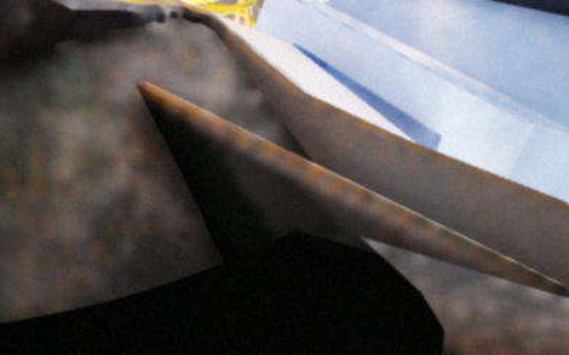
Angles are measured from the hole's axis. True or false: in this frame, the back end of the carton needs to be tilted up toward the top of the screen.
False

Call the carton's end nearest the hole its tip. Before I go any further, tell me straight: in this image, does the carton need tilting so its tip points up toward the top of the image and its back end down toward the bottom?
Yes

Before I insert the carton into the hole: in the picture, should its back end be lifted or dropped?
Dropped

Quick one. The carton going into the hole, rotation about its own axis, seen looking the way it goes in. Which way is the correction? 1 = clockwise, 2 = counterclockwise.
2

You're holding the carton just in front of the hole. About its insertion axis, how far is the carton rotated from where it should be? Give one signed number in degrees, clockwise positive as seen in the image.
+3°
